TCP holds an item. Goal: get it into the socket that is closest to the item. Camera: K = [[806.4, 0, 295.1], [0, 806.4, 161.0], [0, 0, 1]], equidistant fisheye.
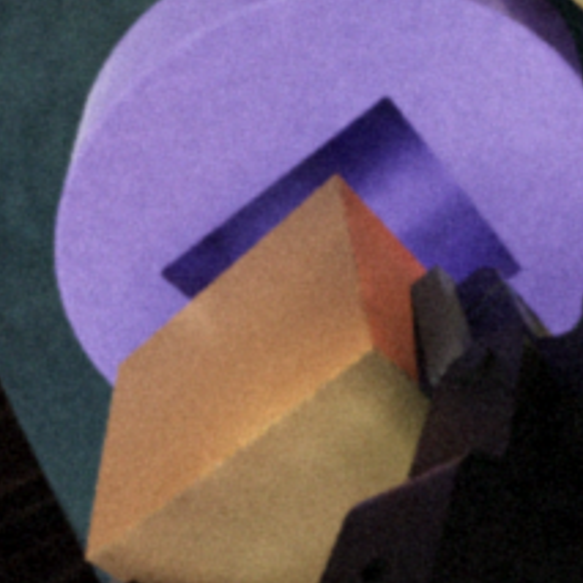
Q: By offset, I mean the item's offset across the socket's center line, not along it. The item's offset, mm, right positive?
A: -10.5 mm

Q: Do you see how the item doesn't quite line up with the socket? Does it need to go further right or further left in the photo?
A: It needs to go further right.

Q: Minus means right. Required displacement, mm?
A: -10.5 mm

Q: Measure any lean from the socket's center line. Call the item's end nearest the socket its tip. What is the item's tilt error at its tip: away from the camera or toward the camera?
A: The tip is off by 9° away from the camera.

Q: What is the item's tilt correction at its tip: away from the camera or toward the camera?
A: The tip needs 9° toward the camera.

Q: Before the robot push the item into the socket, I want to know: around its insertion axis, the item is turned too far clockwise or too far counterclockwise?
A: Too far counterclockwise
